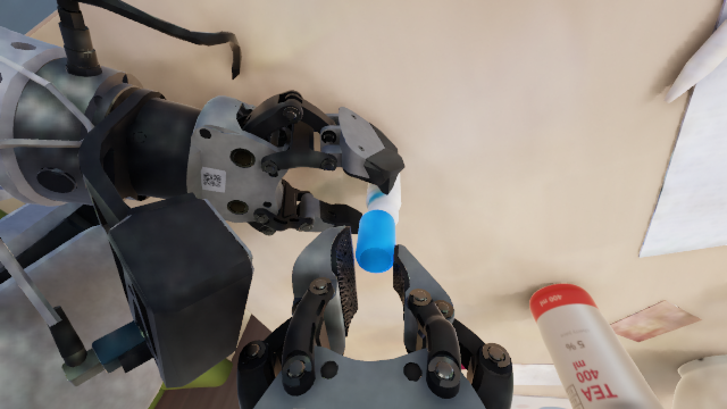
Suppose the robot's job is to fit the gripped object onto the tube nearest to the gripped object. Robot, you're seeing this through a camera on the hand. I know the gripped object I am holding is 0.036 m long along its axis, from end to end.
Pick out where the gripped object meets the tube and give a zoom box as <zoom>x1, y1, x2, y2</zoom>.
<zoom>300, 190, 420, 310</zoom>
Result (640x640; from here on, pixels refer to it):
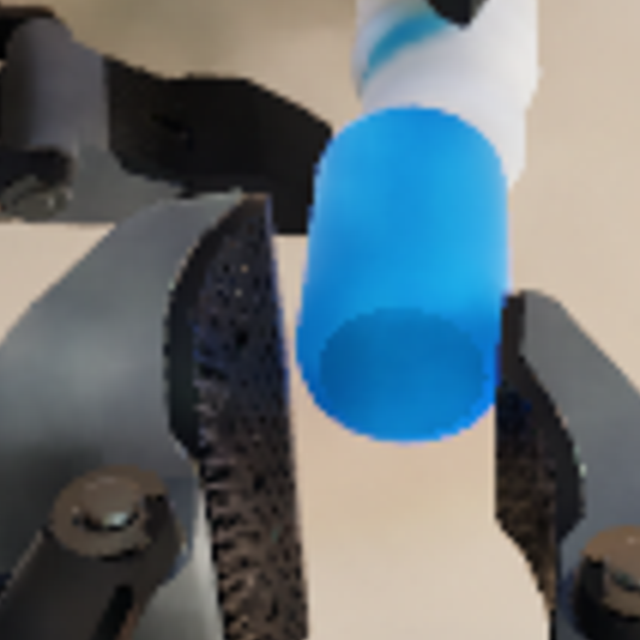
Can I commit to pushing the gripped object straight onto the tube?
Not yet. Swing the gripped object's tail end 8.0° further from the camera, pivoting on its leading end. Shift the gripped object 3.6 mm to the right and 2.7 mm nearer to the camera. Then guide it straight on.
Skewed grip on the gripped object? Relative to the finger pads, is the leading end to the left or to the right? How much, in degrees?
1.4° right
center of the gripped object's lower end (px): x=411, y=185
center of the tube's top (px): x=440, y=157
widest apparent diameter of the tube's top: 169 px
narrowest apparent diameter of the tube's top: 126 px
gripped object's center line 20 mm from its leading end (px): x=406, y=281
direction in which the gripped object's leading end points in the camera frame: [0.07, -0.50, 0.86]
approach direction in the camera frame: [0.08, -0.62, 0.78]
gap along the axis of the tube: 2.8 mm
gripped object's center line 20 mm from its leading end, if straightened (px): x=404, y=299
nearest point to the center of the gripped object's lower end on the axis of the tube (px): x=440, y=171
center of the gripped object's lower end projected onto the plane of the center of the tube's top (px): x=412, y=171
